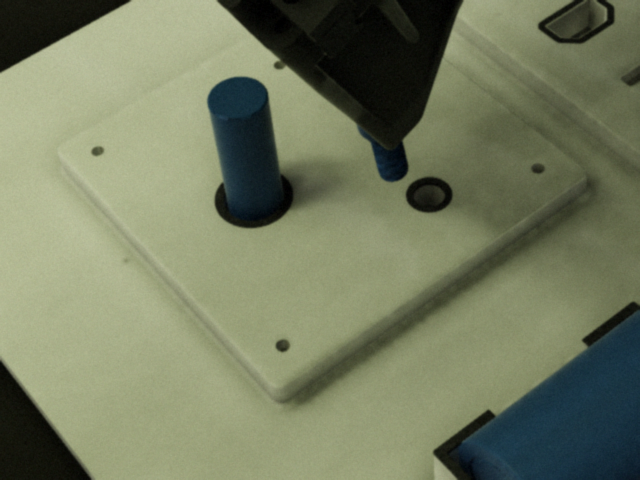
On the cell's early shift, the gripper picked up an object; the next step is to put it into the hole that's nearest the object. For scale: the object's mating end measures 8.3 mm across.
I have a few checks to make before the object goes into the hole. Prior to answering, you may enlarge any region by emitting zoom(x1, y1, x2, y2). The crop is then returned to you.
zoom(310, 100, 490, 280)
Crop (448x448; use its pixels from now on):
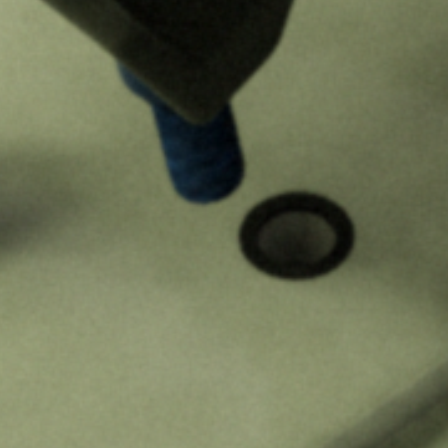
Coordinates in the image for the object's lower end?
(208, 173)
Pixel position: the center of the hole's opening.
(296, 235)
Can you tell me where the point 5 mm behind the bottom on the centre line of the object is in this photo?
(200, 145)
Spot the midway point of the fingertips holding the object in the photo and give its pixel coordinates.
(192, 35)
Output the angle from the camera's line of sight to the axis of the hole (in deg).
40
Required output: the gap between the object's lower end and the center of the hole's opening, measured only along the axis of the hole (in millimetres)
14
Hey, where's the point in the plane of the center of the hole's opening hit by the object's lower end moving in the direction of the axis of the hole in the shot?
(212, 256)
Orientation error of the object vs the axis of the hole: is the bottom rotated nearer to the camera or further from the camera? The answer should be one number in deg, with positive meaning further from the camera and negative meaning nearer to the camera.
4
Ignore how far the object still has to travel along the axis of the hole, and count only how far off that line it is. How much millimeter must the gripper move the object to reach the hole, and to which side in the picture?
9 mm to the right
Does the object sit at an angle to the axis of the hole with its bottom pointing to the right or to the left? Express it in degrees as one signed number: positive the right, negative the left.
7
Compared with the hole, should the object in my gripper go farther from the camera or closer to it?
It should go farther from the camera.
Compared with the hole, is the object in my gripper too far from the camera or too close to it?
It's too close to the camera.
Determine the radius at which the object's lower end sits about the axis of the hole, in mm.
10
